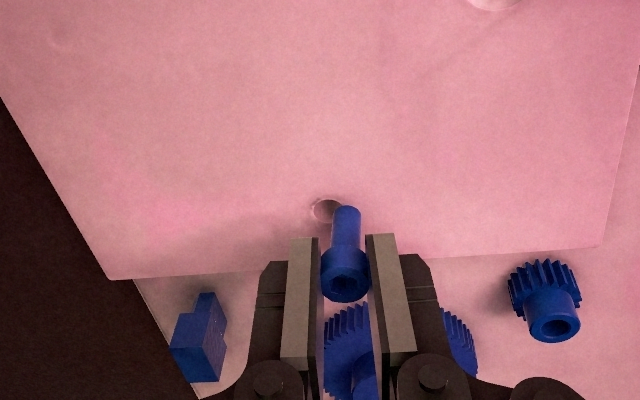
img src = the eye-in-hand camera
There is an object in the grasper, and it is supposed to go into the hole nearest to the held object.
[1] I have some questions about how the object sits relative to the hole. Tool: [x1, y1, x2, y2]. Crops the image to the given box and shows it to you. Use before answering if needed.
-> [300, 190, 430, 320]
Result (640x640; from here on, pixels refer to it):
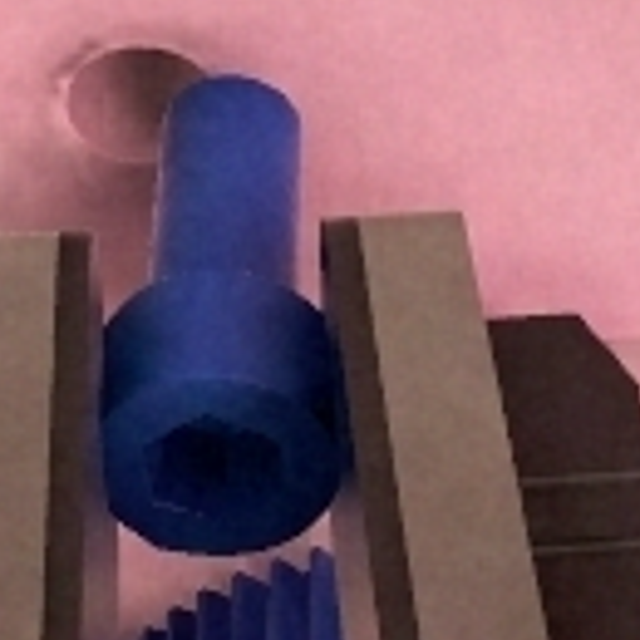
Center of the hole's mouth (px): (142, 108)
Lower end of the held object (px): (232, 125)
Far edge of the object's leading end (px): (228, 179)
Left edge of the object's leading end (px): (162, 120)
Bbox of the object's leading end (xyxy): [162, 69, 302, 179]
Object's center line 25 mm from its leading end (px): (215, 446)
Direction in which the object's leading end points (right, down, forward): [0.07, -0.60, 0.80]
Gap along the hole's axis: 1.4 mm
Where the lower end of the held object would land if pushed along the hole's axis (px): (232, 108)
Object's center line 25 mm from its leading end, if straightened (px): (218, 465)

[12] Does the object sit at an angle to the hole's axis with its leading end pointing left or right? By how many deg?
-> 0°

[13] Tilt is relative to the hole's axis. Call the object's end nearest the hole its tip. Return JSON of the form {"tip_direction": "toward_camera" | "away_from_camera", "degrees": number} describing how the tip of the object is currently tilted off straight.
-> {"tip_direction": "away_from_camera", "degrees": 3}

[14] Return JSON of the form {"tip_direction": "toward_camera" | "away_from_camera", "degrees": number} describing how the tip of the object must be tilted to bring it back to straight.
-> {"tip_direction": "toward_camera", "degrees": 3}
